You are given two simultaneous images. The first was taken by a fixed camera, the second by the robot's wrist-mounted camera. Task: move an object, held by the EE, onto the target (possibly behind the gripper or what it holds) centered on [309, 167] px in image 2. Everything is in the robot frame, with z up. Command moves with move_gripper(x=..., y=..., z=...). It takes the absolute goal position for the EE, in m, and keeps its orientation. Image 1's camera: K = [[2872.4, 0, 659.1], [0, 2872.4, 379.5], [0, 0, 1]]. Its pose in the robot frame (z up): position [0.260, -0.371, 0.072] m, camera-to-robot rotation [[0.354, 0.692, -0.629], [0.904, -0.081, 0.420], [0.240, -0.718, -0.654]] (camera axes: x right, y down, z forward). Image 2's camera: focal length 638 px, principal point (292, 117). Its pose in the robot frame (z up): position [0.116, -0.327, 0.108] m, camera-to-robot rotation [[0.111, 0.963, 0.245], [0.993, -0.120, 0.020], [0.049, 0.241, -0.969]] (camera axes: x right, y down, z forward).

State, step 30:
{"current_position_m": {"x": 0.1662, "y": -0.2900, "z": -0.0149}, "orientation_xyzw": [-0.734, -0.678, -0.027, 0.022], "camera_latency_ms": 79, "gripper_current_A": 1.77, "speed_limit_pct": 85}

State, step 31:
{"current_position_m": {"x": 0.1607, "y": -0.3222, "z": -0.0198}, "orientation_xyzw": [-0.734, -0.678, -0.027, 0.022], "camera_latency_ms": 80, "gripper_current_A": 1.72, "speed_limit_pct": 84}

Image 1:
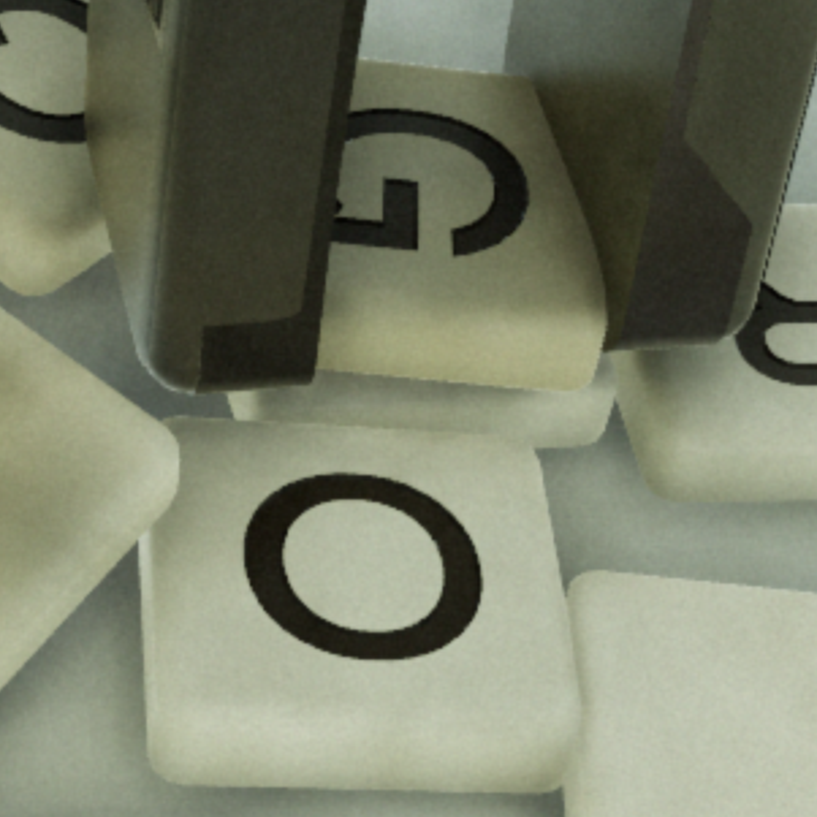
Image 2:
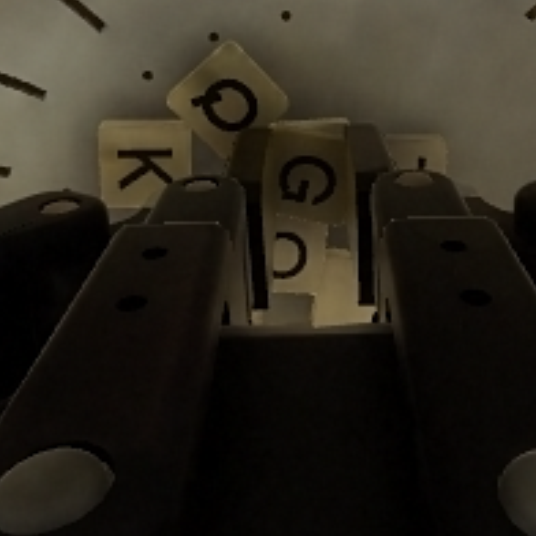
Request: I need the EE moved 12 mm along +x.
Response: move_gripper(x=0.1727, y=-0.3222, z=-0.0198)
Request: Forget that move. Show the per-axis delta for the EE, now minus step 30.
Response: {"x": -0.0055, "y": -0.0322, "z": -0.0049}
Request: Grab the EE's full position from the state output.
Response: {"x": 0.1607, "y": -0.3222, "z": -0.0198}
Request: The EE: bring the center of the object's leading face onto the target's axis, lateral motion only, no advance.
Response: move_gripper(x=0.1603, y=-0.3218, z=-0.0198)
